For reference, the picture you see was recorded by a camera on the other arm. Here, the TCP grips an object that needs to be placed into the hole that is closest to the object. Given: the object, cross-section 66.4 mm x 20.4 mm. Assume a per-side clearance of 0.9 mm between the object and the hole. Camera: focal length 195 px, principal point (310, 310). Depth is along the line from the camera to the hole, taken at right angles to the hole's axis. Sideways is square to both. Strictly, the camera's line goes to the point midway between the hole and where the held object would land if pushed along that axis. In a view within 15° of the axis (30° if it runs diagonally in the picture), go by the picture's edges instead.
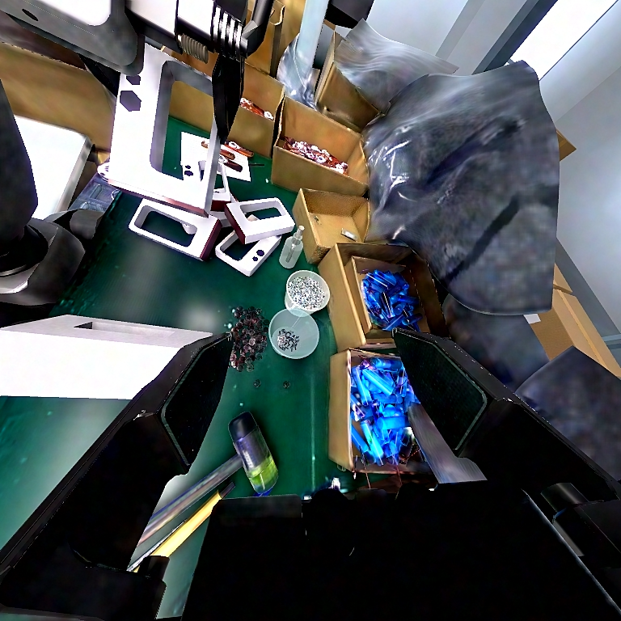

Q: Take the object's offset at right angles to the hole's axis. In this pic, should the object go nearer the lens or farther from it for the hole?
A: Farther

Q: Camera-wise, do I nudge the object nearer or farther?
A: farther

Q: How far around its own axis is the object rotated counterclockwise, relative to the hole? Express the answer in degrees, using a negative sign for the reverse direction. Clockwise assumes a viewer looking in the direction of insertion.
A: 0

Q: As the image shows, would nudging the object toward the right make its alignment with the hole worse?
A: Yes

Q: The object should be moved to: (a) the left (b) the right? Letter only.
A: a

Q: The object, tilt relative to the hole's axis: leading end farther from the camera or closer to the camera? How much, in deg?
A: farther, 4°

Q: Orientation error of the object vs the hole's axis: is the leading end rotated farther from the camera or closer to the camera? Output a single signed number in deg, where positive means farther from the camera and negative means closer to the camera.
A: 4
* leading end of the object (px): (163, 203)
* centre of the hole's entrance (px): (129, 329)
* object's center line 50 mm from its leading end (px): (172, 139)
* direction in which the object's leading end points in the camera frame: [-0.25, 0.96, 0.15]
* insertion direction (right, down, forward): [-0.22, 0.97, 0.10]
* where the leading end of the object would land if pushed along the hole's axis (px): (145, 336)
